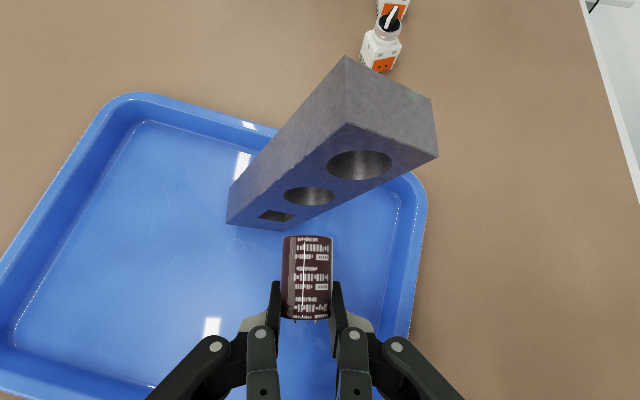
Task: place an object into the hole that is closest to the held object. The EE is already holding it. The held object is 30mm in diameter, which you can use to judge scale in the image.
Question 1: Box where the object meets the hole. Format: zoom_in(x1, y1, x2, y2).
zoom_in(170, 150, 420, 400)
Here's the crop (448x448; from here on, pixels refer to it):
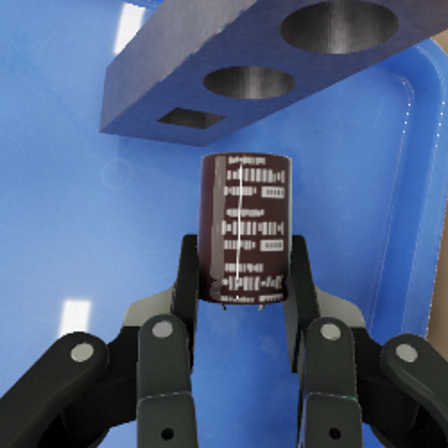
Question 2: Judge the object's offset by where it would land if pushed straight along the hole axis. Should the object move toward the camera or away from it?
away
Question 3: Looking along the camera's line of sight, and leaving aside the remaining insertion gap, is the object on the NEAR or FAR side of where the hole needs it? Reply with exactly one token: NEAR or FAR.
NEAR
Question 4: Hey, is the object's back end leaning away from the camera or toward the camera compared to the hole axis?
Away
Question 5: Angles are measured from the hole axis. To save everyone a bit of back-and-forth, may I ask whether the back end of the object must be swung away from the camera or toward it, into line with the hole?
Toward
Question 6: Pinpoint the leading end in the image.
(246, 156)
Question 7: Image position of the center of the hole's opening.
(249, 83)
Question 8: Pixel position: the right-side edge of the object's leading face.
(291, 157)
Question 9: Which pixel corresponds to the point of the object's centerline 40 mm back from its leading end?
(243, 284)
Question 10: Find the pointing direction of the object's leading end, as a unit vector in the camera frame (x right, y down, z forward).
[0.02, -0.98, 0.22]
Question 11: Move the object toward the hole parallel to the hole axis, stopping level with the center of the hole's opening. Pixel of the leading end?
(248, 70)
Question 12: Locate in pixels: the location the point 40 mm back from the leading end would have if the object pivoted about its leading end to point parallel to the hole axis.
(244, 285)
